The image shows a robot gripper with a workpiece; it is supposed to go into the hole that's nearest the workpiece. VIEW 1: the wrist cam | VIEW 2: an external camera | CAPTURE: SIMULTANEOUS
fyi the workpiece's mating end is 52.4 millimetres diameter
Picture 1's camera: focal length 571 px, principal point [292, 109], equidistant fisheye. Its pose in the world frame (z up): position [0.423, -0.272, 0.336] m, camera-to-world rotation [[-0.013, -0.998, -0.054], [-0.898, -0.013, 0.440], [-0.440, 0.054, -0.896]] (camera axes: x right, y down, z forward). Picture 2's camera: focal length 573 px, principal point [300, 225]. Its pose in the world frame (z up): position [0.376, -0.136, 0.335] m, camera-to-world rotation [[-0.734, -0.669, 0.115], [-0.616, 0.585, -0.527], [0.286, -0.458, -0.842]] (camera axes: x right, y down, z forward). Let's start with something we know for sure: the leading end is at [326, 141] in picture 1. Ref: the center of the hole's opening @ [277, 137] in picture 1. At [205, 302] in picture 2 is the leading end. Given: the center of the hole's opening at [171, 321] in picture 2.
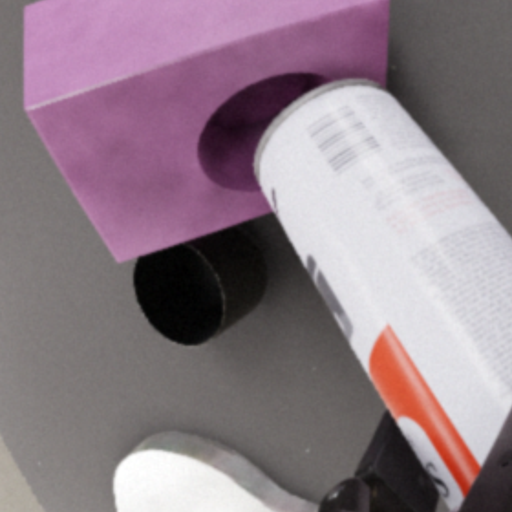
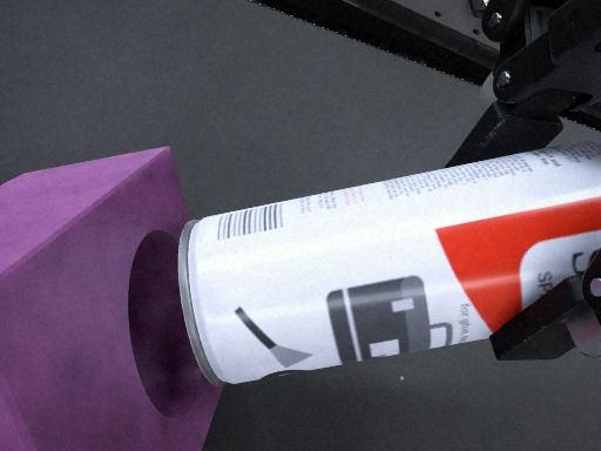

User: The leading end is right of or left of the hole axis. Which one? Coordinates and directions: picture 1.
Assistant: Right
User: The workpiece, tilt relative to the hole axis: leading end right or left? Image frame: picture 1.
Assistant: Left
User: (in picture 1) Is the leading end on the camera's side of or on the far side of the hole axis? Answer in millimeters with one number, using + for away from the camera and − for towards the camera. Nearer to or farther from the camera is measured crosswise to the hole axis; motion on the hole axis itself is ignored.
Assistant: 6
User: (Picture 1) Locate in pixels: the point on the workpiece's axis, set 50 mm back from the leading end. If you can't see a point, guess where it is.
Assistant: [406, 257]
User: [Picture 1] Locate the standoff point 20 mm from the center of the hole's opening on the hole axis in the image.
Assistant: [299, 182]
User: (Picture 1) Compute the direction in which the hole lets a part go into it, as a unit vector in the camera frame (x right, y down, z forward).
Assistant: [-0.35, -0.66, 0.66]
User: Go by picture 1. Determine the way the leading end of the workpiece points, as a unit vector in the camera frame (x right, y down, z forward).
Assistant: [-0.42, -0.63, 0.65]
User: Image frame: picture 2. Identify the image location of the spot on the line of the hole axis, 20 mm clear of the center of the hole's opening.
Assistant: [237, 312]
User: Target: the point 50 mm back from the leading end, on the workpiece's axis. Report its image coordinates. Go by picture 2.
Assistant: [362, 272]
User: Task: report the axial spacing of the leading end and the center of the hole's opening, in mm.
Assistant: 6 mm
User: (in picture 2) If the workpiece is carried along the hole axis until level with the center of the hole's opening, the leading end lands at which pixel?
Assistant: [187, 304]
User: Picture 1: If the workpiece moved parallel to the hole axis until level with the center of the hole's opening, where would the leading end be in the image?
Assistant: [319, 128]
